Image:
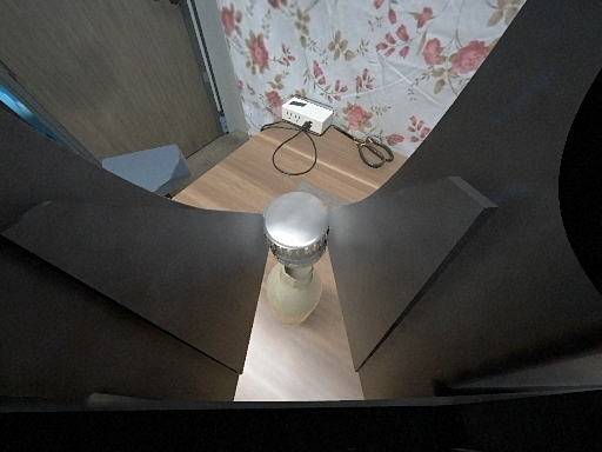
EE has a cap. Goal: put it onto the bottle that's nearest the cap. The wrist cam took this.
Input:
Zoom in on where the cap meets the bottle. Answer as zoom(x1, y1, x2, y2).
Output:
zoom(250, 200, 370, 320)
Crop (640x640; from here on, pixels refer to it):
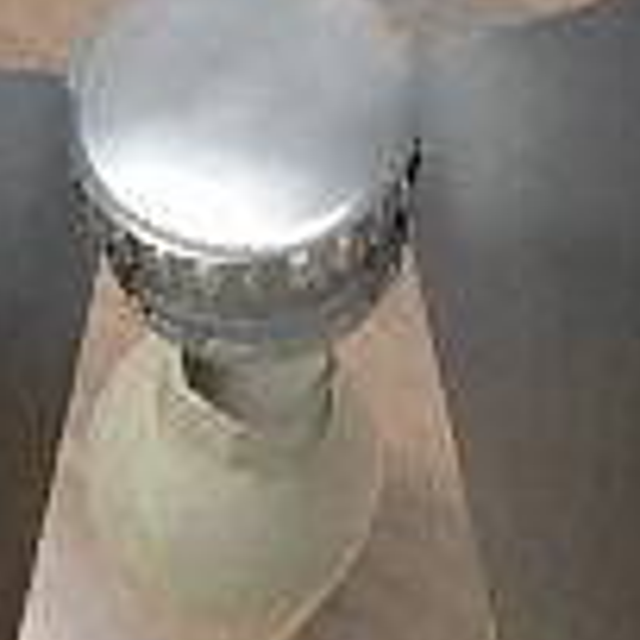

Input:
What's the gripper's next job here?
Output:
Swing the cap's tail end 6° right and 3° away from the camera, pivoting on its leading end. Shift the cap 1.4 mm right and 6.2 mm away from the camera. Then push it straight on.

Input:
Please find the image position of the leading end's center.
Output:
[258, 227]

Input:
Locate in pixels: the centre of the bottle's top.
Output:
[252, 346]

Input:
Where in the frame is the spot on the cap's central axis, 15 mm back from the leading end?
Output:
[249, 163]

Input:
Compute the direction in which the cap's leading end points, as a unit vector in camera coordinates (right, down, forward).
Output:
[0.05, 0.50, 0.87]

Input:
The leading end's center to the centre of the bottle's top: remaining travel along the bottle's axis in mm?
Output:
Unclear from this far: about 46 to 64 mm. A closer look would settle it.

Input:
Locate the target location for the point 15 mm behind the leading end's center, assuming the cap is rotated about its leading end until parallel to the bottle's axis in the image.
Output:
[267, 159]

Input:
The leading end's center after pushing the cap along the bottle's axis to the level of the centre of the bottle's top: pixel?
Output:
[237, 382]
